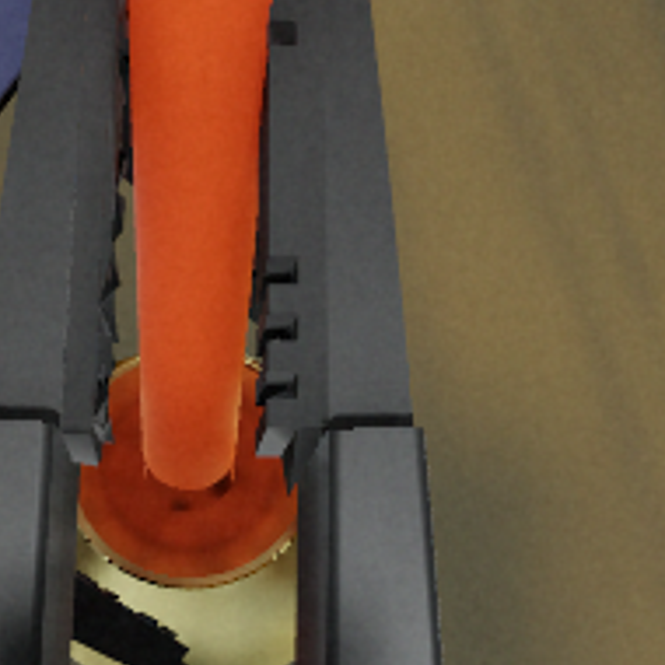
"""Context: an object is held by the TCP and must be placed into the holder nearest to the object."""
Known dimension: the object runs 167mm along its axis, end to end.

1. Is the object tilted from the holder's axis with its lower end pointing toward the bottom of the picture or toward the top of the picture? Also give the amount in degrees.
14° down
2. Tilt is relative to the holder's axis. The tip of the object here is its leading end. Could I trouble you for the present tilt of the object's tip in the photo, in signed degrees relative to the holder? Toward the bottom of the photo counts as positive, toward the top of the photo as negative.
+14°
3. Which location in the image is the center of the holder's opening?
(190, 464)
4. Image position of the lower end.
(189, 451)
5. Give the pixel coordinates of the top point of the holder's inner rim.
(189, 357)
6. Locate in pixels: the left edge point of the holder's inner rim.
(76, 463)
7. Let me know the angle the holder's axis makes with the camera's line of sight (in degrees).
9
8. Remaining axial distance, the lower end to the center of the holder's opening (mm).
Unclear when looking along the axis: about 6 to 26 mm. A side view would settle it.
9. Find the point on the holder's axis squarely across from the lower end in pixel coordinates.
(191, 448)
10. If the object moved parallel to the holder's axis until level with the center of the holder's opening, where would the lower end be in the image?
(187, 467)
